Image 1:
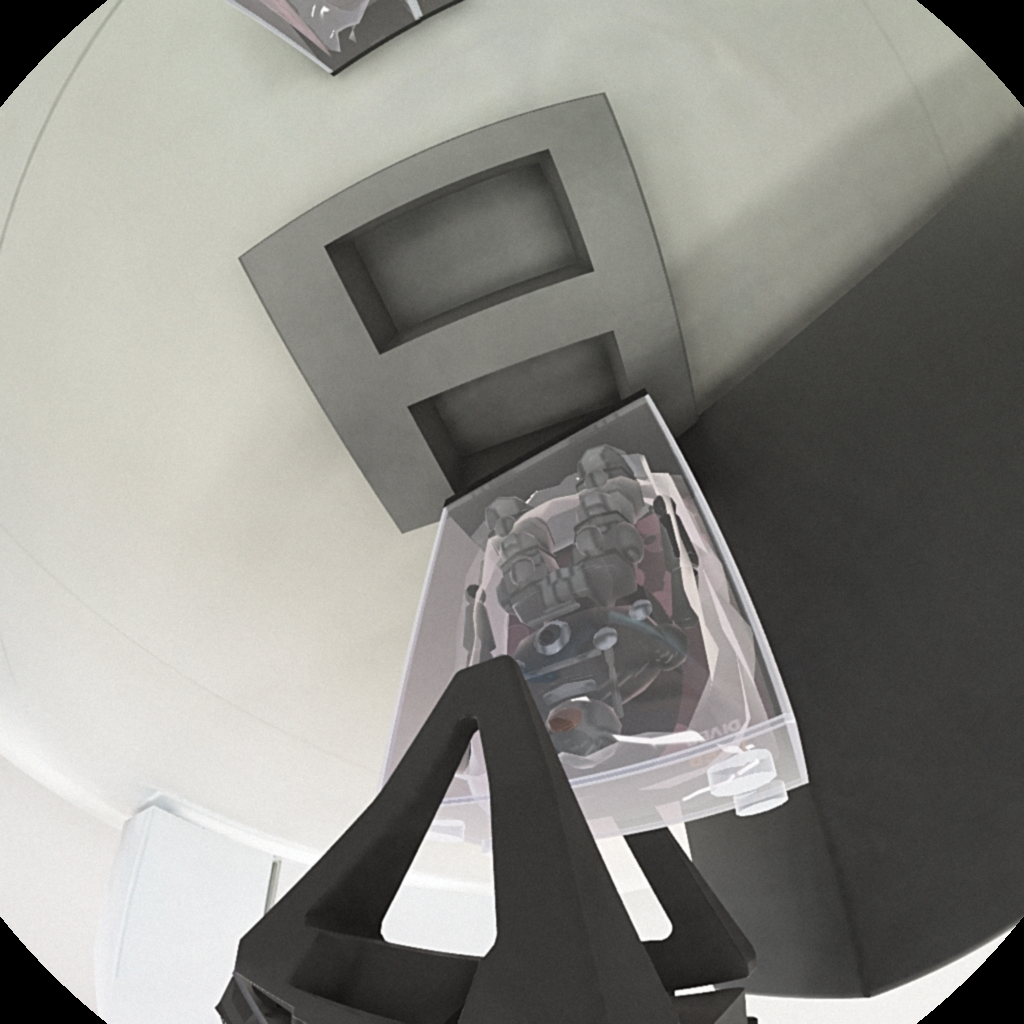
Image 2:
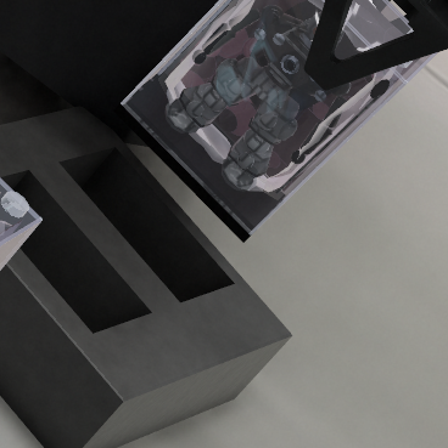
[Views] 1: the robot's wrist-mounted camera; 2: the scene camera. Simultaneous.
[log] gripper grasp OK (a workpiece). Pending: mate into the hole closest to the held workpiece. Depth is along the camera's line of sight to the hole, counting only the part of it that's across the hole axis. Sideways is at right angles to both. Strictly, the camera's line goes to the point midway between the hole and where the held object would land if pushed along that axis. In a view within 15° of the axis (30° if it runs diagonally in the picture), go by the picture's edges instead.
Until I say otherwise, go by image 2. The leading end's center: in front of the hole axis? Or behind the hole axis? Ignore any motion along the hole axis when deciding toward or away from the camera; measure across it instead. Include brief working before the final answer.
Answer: Image 2: leading end at [196, 160], hole at [147, 223]
Image 1: leading end at [571, 492], hole at [528, 419]
Let g be the gap along the axis, d the offset away from image 2's camera, and s the offset to the right in image 2
s ≈ -1.6 mm
In image 2 it looks 36.9 mm out along the axis: 0.88 g + 0.48 d = 36.9
In image 1 it looks 29.0 mm out along the axis: 0.42 g + 0.79 d + 0.45 s = 29.0
Solving: g = 30.2 mm, d = 21.6 mm
Answer: Behind

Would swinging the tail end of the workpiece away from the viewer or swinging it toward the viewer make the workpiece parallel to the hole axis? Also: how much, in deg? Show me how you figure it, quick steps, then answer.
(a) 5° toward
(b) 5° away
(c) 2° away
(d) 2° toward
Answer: If it were straight, the workpiece would be seen about 63° from end-on
It's seen about 61° from end-on
Its tail end leans 63 - 61 = 2° toward the viewer, so its leading end points away from the viewer
Answer: c

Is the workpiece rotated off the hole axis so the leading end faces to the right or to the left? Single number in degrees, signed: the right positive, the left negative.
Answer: -4

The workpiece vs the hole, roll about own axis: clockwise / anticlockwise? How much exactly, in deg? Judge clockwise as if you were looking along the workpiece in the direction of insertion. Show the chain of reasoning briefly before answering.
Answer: Across its leading end, its midline runs from [132, 94] to [261, 225]
Matched to the hole, that would run from [142, 90] to [251, 231]
So it's rolled about 13° anticlockwise
Answer: 13° anticlockwise
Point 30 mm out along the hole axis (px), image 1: [533, 454]
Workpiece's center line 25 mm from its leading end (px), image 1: [575, 535]
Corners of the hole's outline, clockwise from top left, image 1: [406, 406], [613, 330], [642, 435], [456, 497]
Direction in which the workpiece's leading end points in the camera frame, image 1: [0.04, -0.60, 0.80]
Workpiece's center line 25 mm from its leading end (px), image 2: [230, 126]
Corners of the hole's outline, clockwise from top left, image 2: [58, 162], [115, 147], [234, 283], [180, 302]
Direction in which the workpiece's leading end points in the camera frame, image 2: [-0.61, 0.60, 0.51]
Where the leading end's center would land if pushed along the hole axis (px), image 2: [159, 204]
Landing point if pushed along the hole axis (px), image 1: [561, 452]
